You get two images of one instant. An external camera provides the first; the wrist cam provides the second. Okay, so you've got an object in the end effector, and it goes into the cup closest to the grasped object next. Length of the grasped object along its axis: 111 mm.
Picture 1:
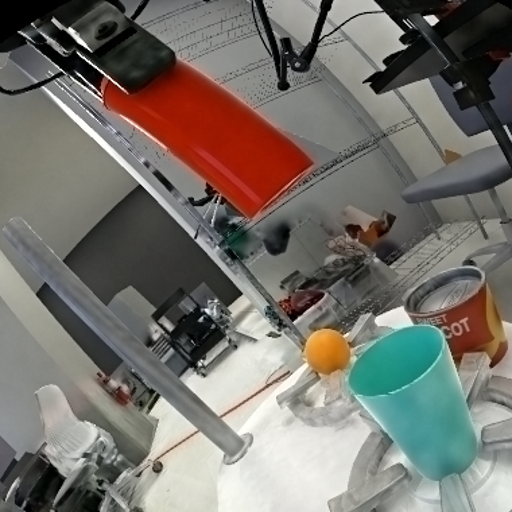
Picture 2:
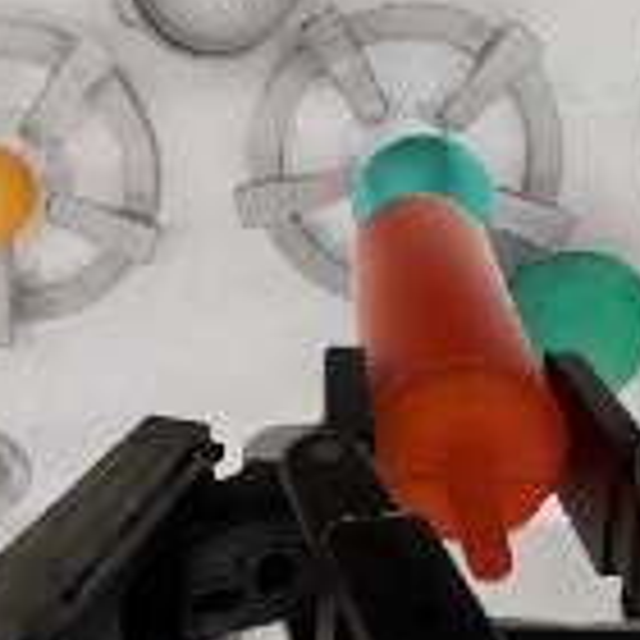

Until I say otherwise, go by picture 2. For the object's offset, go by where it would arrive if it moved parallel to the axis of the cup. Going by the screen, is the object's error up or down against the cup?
The error is up on the screen.
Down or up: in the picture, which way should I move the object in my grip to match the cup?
down
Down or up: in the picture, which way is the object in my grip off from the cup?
up
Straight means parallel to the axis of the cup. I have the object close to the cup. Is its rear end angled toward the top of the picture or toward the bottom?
Bottom
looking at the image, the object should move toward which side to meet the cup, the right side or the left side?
the right side
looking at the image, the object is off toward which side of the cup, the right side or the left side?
the left side
